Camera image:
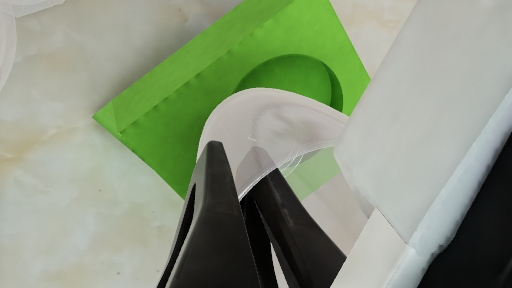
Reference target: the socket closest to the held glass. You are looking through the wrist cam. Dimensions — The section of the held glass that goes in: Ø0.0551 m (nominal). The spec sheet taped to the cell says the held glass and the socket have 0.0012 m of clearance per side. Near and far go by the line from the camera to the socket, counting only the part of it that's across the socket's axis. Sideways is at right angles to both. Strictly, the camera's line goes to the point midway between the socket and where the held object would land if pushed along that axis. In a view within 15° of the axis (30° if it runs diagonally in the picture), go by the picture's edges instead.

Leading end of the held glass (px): [254, 138]
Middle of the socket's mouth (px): [285, 114]
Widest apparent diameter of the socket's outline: 127 px
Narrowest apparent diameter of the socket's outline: 105 px
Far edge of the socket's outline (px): [315, 154]
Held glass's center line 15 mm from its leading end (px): [264, 153]
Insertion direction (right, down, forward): [-0.31, -0.46, 0.83]
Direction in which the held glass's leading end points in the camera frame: [-0.28, -0.43, 0.86]
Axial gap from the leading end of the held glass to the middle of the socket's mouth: 5.4 mm
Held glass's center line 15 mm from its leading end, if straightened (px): [265, 154]
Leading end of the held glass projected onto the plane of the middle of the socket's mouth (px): [250, 133]
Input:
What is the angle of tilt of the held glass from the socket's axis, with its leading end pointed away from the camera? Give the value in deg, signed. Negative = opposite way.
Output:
3
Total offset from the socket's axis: 18.1 mm
